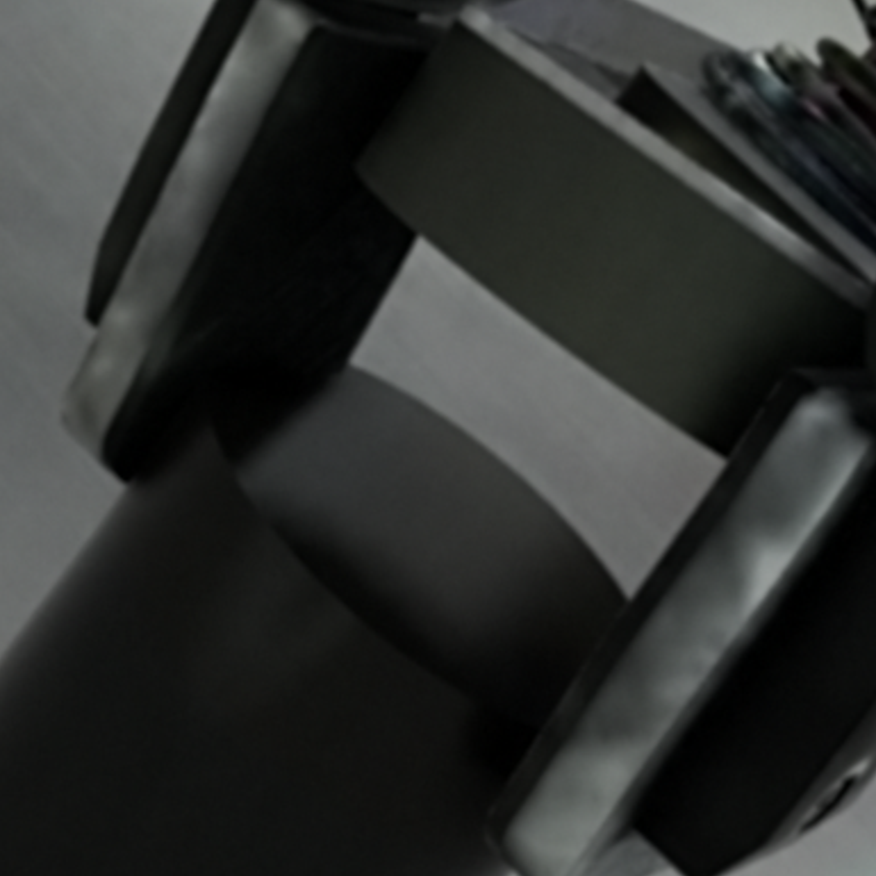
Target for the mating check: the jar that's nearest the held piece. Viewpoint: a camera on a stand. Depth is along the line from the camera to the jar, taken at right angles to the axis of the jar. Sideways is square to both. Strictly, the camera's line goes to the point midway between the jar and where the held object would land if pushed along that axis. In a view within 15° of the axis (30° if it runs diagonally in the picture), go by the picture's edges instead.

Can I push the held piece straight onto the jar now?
No. Tilt the held piece's tail end 3.3° to the right and 9.9° nearer to the camera, pivoting on its lower end. Then push it straight on.
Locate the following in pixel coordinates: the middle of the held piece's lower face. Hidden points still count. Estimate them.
(598, 336)
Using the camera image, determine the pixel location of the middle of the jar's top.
(442, 530)
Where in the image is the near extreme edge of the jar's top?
(365, 623)
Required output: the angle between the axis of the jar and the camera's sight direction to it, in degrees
68.3°
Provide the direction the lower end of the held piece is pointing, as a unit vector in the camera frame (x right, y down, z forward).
[-0.57, 0.79, 0.25]
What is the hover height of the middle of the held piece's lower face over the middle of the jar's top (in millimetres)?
17.9 mm
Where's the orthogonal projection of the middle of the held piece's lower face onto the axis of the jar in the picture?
(601, 341)
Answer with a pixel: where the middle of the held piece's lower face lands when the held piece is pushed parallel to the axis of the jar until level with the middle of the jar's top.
(440, 525)
